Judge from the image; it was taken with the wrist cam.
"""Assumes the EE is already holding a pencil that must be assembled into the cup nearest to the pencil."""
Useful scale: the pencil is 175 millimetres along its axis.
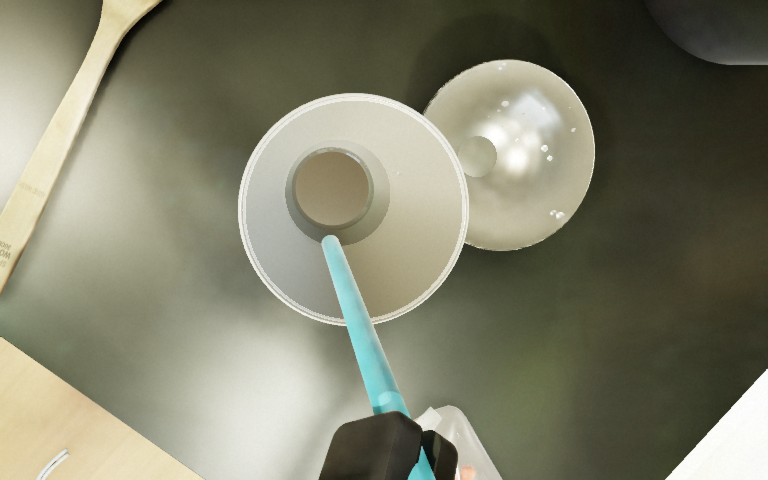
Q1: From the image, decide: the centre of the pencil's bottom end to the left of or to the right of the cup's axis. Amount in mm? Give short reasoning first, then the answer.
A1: Leading end at (330, 242), cup at (357, 213)
Gap along the axis ≈ 2.8 mm
Pushed straight in, it lands at (329, 241)
Its miss has a component of 27.9 px to the left
Scale that way ≈ 2.38 px/mm
Offset = 27.9 / 2.38 = 11.7 mm
Answer: left, 11.7 mm

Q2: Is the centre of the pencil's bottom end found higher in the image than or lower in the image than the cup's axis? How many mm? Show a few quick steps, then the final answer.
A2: Leading end at (330, 242), cup at (357, 213)
Gap along the axis ≈ 2.8 mm
Pushed straight in, it lands at (329, 241)
Its miss has a component of 27.2 px toward the bottom of the picture
Scale that way ≈ 2.36 px/mm
Offset = 27.2 / 2.36 = 11.5 mm
Answer: lower, 11.5 mm

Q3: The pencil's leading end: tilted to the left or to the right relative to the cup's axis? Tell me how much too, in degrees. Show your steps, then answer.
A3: Leading end at (330, 242)
50 mm back along its center line: (347, 291)
If it were straight, that would be at (338, 266)
The difference has a component of 9.1 px to the right
At about 3.03 px/mm, that's 9.1 / 3.03 = 3.0 mm
Its rear end leans asin(3.0 / 50) = 3° that way, so its leading end points to the left
Answer: left, 3 deg

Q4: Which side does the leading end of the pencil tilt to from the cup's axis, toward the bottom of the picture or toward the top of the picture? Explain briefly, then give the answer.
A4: Leading end at (330, 242)
50 mm back along its center line: (347, 291)
If it were straight, that would be at (338, 266)
The difference has a component of 25.5 px toward the bottom of the picture
At about 2.96 px/mm, that's 25.5 / 2.96 = 8.6 mm
Its rear end leans asin(8.6 / 50) = 10° that way, so its leading end points toward the top of the picture
Answer: up

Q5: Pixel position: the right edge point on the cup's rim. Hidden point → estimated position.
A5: (465, 211)

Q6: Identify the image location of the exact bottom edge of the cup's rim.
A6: (358, 321)

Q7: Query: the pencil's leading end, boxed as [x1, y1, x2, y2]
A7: [321, 234, 338, 250]

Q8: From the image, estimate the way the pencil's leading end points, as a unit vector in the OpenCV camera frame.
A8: [-0.21, -0.32, 0.92]

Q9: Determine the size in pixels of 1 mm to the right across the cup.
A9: 2.4

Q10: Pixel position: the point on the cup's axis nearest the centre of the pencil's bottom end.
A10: (357, 214)
